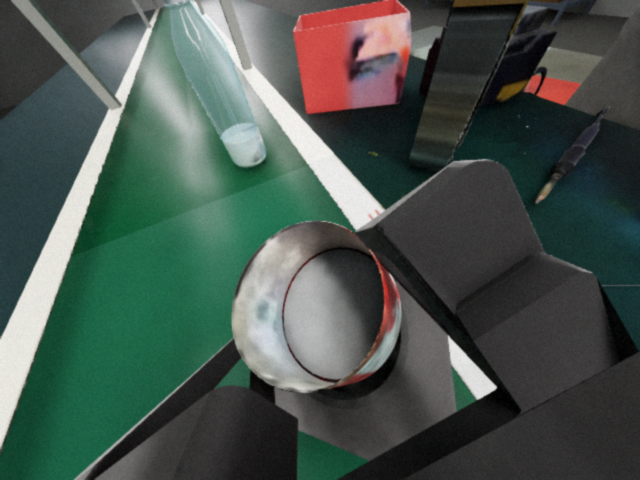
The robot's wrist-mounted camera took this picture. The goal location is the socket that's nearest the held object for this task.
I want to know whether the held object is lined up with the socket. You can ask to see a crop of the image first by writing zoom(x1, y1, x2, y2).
zoom(130, 170, 440, 480)
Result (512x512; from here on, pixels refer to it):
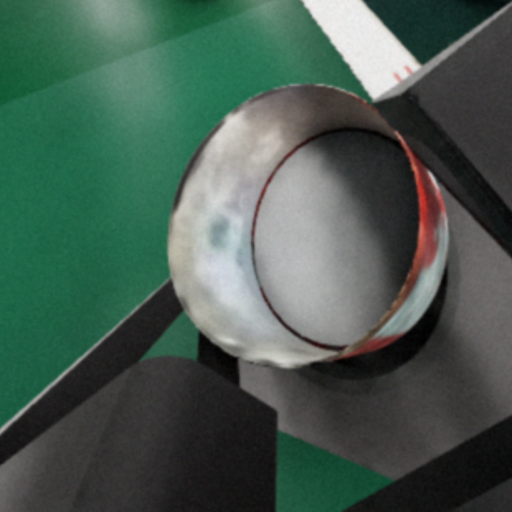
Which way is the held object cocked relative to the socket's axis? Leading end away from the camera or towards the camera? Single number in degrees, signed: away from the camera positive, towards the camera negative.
-5.9
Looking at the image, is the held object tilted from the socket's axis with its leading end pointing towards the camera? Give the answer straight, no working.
yes
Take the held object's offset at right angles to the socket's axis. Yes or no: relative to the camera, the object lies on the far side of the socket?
No
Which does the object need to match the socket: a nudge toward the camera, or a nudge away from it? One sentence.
It needs a nudge away from the camera.
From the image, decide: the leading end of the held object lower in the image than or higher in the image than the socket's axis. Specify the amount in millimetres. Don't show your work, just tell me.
11 mm higher
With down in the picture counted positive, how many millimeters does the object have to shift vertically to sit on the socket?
11 mm
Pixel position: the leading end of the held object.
(335, 223)
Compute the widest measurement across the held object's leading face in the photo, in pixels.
227
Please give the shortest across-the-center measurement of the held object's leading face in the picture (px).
195
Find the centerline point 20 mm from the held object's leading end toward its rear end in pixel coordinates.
(308, 213)
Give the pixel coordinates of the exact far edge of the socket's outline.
(262, 227)
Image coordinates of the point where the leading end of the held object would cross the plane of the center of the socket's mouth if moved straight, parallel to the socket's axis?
(349, 229)
